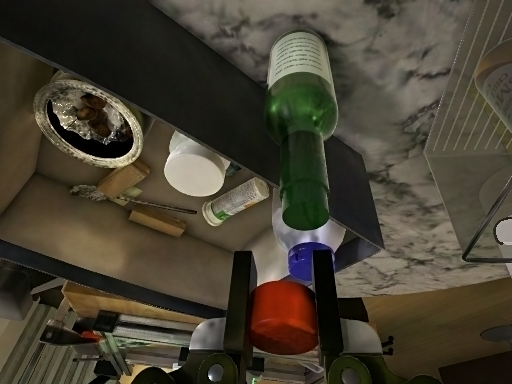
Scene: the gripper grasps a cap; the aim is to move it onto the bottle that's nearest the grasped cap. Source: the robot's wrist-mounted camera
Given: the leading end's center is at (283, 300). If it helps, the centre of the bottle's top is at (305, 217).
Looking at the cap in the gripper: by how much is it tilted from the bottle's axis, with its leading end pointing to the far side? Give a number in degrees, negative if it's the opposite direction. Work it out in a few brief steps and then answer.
Leading end at (283, 300)
10 mm back along its center line: (283, 325)
If it were straight, that would be at (283, 327)
The difference has a component of 1.4 px to the near side
At about 1.01 px/mm, that's 1.4 / 1.01 = 1.4 mm
Its tail end leans asin(1.4 / 10) = 8° that way, so its leading end points to the far side
=> +8
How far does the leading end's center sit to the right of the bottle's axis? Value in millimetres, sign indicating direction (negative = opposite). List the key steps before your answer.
Leading end at (283, 300), bottle at (305, 217)
Gap along the axis ≈ 43.9 mm
Pushed straight on, it lands at (284, 210)
Its miss has a component of 20.9 px left
Scale that way ≈ 2.1 px/mm
Offset = 20.9 / 2.1 = 10.0 mm
=> -10.0
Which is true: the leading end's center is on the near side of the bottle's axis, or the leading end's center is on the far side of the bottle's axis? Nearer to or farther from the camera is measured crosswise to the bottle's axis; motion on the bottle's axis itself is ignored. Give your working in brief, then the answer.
Leading end at (283, 300), bottle at (305, 217)
Gap along the axis ≈ 43.9 mm
Pushed straight on, it lands at (284, 210)
Its miss has a component of 7.1 px to the near side
Scale that way ≈ 1.3 px/mm
Offset = 7.1 / 1.3 = 5.5 mm
=> Near side
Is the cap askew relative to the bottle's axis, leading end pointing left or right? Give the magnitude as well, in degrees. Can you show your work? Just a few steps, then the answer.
Leading end at (283, 300)
10 mm back along its center line: (283, 325)
If it were straight, that would be at (283, 327)
The difference has a component of 0.2 px right
At about 2.81 px/mm, that's 0.2 / 2.81 = 0.1 mm
Its tail end leans asin(0.1 / 10) = 1° that way, so its leading end points left
=> Left, 1°
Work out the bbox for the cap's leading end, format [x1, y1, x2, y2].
[249, 279, 317, 317]
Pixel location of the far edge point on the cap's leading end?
(284, 317)
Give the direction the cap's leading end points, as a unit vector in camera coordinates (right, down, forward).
[0.08, -0.64, 0.77]
